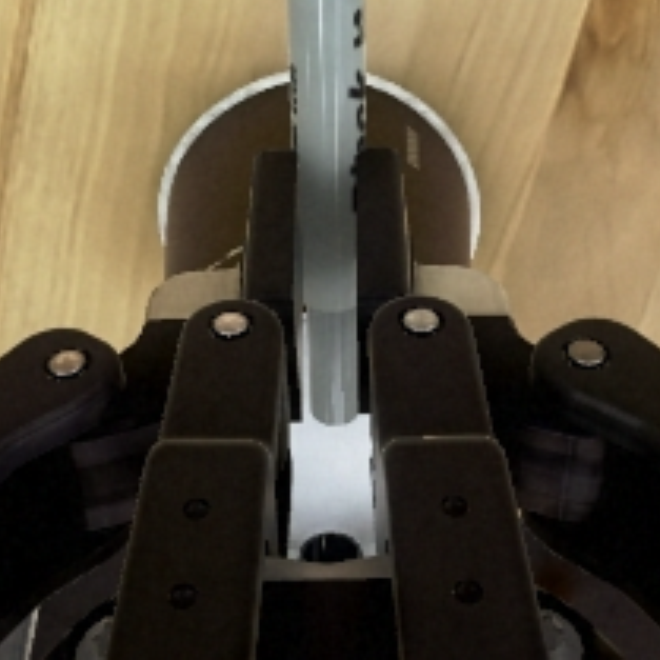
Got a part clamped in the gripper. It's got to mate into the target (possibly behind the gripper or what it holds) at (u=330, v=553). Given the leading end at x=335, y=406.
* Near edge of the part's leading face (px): x=336, y=425
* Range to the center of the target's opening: 23.0 cm
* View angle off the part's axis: 45 degrees
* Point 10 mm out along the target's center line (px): x=328, y=509
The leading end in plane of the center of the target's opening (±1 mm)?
No
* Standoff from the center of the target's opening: 35 mm
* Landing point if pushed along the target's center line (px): x=340, y=569
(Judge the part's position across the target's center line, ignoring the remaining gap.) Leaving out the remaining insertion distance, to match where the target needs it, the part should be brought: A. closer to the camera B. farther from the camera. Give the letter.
B
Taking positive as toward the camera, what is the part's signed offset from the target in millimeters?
+4 mm
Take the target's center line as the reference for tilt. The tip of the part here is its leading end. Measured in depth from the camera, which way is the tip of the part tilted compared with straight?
Away from the camera
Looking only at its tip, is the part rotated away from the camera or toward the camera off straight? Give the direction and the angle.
Away from the camera, 11°
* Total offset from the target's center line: 5 mm
